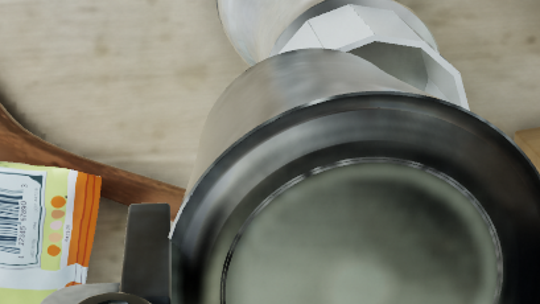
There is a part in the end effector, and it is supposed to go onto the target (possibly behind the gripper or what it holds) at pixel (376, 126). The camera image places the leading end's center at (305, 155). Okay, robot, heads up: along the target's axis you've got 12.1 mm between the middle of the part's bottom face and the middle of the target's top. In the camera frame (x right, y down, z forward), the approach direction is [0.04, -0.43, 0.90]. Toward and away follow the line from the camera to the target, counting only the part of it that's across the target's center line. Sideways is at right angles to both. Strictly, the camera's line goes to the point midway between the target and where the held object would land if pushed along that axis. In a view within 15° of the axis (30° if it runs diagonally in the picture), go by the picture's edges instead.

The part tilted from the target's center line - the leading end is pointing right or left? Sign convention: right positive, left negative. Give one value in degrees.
-1
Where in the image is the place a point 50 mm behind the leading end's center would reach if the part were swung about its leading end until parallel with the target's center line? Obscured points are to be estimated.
(342, 256)
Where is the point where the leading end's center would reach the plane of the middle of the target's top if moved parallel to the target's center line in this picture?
(299, 137)
